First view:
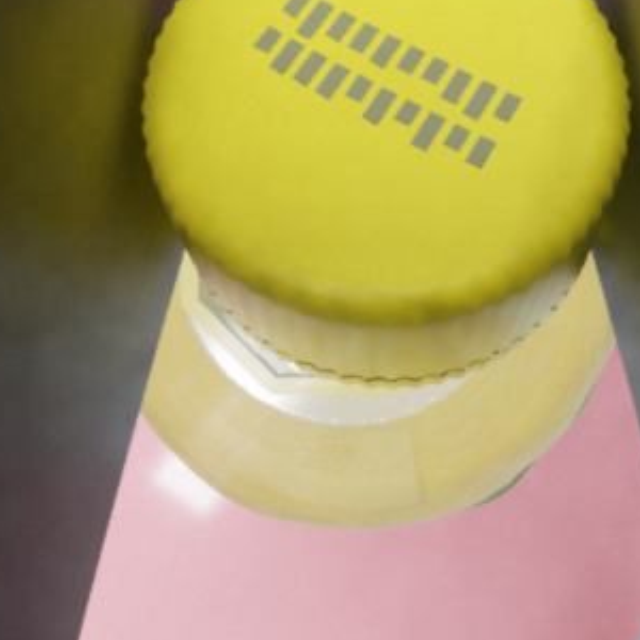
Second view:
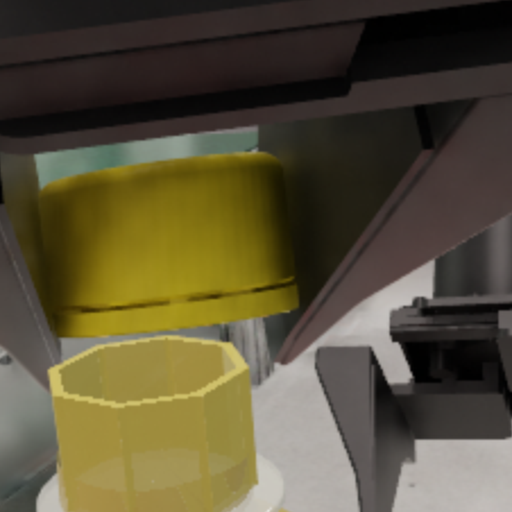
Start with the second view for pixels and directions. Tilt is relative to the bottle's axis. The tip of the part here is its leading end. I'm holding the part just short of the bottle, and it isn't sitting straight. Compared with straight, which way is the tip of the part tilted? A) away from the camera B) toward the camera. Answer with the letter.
B
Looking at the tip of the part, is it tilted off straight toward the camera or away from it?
Toward
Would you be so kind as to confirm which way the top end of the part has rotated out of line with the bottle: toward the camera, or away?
Away
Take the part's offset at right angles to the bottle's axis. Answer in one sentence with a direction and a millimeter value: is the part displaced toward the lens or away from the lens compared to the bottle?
It is displaced 4 mm away from the lens.
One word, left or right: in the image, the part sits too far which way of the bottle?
right
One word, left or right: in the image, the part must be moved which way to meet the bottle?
left
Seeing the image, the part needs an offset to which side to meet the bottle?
The left
